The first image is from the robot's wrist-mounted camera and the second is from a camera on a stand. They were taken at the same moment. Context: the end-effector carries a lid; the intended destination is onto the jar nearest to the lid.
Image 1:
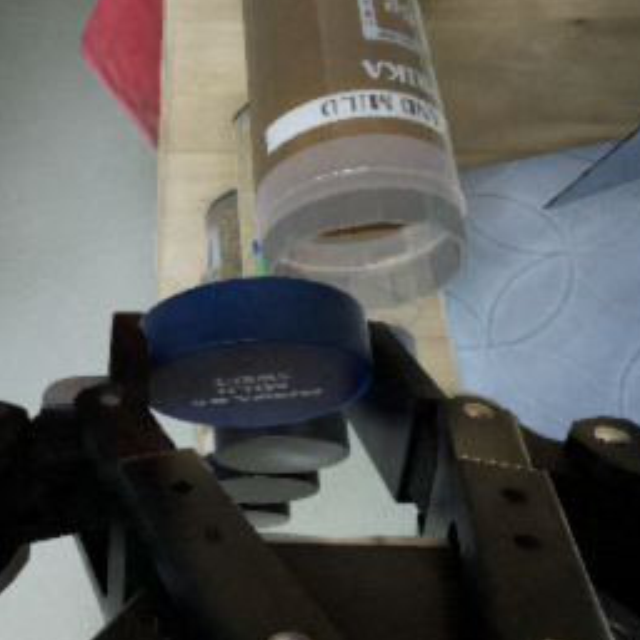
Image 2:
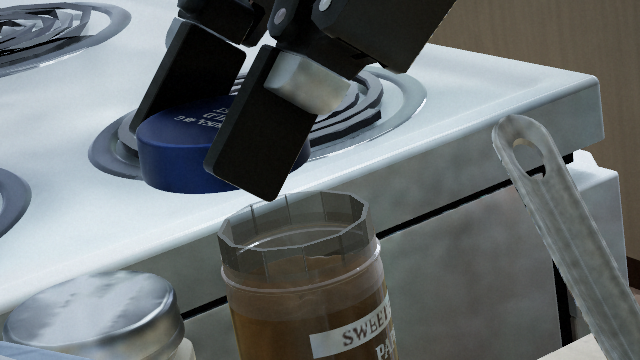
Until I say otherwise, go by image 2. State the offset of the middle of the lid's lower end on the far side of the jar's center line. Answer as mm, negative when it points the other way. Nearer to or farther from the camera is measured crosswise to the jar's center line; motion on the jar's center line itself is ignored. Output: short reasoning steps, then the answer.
Image 2: leading end at (226, 162), jar at (293, 218)
Image 1: leading end at (248, 331), jar at (364, 271)
Let g be the gap along the axis, d the offset away from image 2's camera, and s the offset to the right in image 2
s ≈ -15.3 mm
In image 2 it looks 19.0 mm out along the axis: 0.93 g + 0.36 d + 0.01 s = 19.0
In image 1 it looks -25.4 mm across the axis (right is positive): -0.71 d + 0.7 s = -25.4
Solving: g = 12.6 mm, d = 20.7 mm
So: 20.7
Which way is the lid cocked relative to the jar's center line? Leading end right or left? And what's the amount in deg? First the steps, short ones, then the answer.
Leading end at (226, 162)
10 mm back along its center line: (221, 129)
If it were straight, that would be at (220, 129)
The difference has a component of 1.3 px right
At about 3.55 px/mm, that's 1.3 / 3.55 = 0.4 mm
Its back end leans asin(0.4 / 10) = 2° that way, so its leading end points left
So: Left, 2°
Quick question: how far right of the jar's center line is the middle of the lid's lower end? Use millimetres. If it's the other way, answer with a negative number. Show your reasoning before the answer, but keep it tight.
Leading end at (226, 162), jar at (293, 218)
Gap along the axis ≈ 12.6 mm
Pushed straight on, it lands at (234, 203)
Its miss has a component of 54.7 px left
Scale that way ≈ 3.57 px/mm
Offset = 54.7 / 3.57 = 15.3 mm
So: -15.3
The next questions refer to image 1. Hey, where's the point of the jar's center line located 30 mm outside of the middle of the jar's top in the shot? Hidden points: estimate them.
(385, 404)
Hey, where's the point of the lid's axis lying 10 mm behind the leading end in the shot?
(252, 375)
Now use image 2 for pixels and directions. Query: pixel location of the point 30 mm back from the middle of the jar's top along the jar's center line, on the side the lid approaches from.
(274, 115)
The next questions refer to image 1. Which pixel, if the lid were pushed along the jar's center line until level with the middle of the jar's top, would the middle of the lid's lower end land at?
(244, 280)
